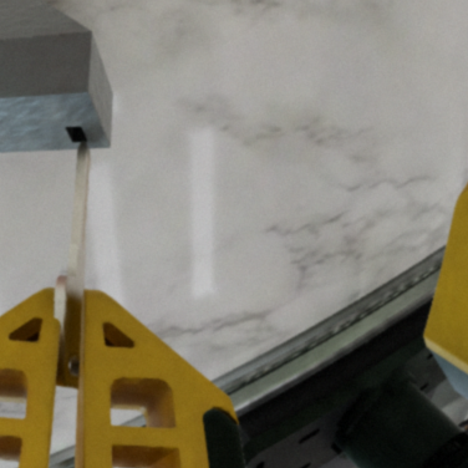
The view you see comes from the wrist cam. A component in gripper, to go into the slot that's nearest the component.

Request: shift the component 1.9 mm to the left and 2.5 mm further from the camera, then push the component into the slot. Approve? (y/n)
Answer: No. That move goes the wrong way. Tilt the component's tail end 3° nearer to the camera, pivoting on its leading end. Shift the component 1.9 mm to the left and 2.5 mm nearer to the camera. Then slide it straight in.

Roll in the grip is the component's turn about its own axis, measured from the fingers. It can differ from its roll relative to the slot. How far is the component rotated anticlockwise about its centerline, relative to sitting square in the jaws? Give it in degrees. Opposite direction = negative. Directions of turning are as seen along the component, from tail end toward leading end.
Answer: 14
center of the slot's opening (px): (76, 134)
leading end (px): (84, 143)
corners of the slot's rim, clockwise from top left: (64, 127), (80, 126), (88, 141), (72, 142)
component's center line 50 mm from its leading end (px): (68, 376)
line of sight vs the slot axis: 63°
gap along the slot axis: 0.9 mm
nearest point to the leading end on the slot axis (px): (76, 138)
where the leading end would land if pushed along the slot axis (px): (85, 140)
